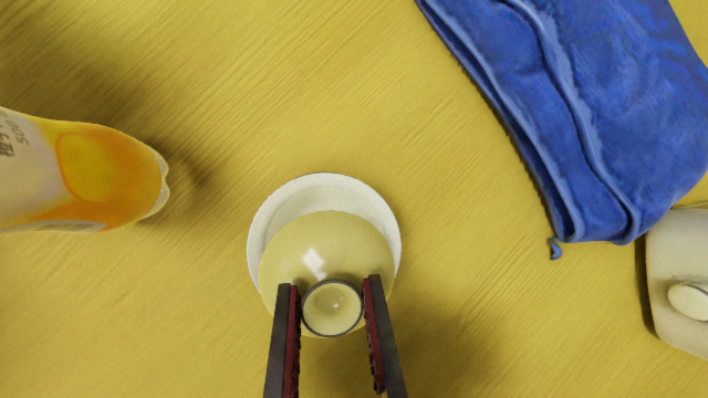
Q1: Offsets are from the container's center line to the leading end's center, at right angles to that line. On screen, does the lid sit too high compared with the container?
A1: No
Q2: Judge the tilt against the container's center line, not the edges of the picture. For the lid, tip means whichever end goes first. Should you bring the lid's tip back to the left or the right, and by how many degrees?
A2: The right, 1.8°
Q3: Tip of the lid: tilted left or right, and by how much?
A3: Left by 1.8°
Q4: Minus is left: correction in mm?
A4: -1.3 mm
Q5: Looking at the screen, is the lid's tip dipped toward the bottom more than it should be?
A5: No
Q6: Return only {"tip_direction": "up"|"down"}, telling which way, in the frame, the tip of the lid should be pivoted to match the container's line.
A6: {"tip_direction": "down"}
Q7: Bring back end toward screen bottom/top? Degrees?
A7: Toward screen top, 9.0°
